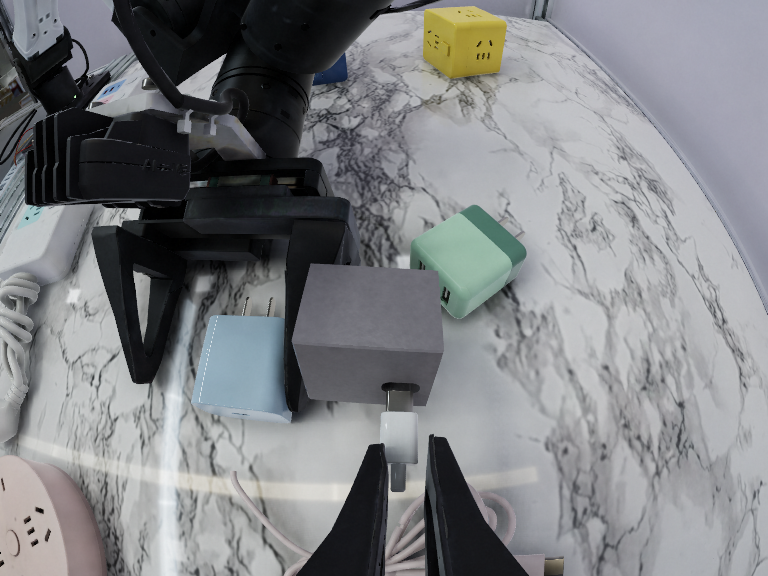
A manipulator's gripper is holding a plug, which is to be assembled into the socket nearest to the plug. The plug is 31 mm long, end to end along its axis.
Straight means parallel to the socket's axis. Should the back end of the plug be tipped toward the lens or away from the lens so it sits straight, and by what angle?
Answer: Toward the lens, 7°

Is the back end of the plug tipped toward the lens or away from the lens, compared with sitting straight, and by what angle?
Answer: Away from the lens, 7°

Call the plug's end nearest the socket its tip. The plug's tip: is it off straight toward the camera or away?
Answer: Toward, by 7°.
